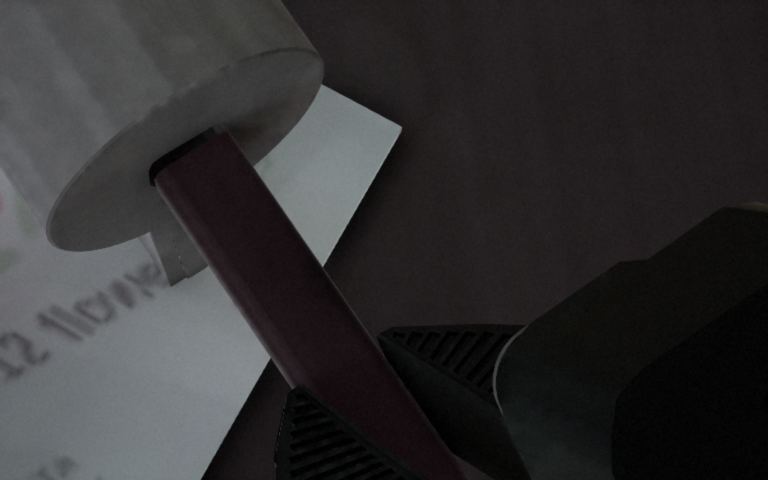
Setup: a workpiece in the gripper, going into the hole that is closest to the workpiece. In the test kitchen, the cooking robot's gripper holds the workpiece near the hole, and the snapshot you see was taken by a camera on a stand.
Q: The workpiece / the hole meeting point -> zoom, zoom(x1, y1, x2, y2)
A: zoom(60, 50, 490, 480)
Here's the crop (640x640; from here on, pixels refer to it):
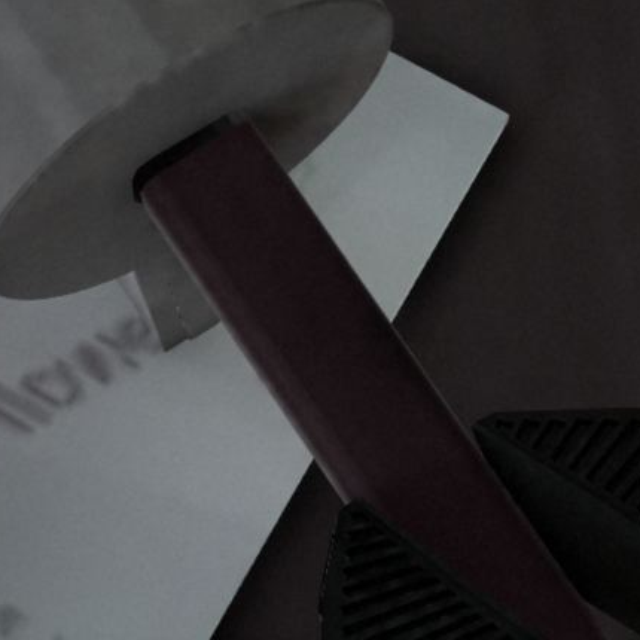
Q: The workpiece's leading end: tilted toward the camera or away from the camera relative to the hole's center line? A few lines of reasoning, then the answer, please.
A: Leading end at [198, 166]
50 mm back along its center line: [375, 424]
If it were straight, that would be at [374, 422]
The difference has a component of 1.9 px away from the camera
At about 1.46 px/mm, that's 1.9 / 1.46 = 1.3 mm
Its tail end leans asin(1.3 / 50) = 1° that way, so its leading end points toward the camera
Answer: Toward
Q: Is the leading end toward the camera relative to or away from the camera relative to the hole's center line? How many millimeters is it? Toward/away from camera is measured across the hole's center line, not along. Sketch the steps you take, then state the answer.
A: Leading end at [198, 166], hole at [192, 155]
Gap along the axis ≈ 2.3 mm
Pushed straight in, it lands at [190, 154]
Its miss has a component of 1.2 px toward the camera
Scale that way ≈ 2.06 px/mm
Offset = 1.2 / 2.06 = 0.6 mm
Answer: Toward, 0.6 mm
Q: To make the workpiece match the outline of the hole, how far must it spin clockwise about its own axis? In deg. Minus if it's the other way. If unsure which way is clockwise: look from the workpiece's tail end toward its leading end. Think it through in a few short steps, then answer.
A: Across its leading end, its midline runs from [142, 201] to [253, 131]
Matched to the hole, that would run from [142, 199] to [253, 133]
So it's rolled about 5° counterclockwise
Answer: 5
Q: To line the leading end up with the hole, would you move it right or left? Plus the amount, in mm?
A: Right, 0.2 mm
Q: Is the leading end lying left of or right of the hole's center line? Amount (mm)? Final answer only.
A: Left, 0.2 mm
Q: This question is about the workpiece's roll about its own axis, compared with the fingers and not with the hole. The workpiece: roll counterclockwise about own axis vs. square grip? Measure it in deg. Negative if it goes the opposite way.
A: 8
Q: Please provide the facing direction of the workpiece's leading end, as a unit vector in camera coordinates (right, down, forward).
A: [-0.56, -0.80, 0.21]
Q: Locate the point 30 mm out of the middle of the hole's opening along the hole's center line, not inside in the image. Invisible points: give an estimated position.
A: [296, 307]
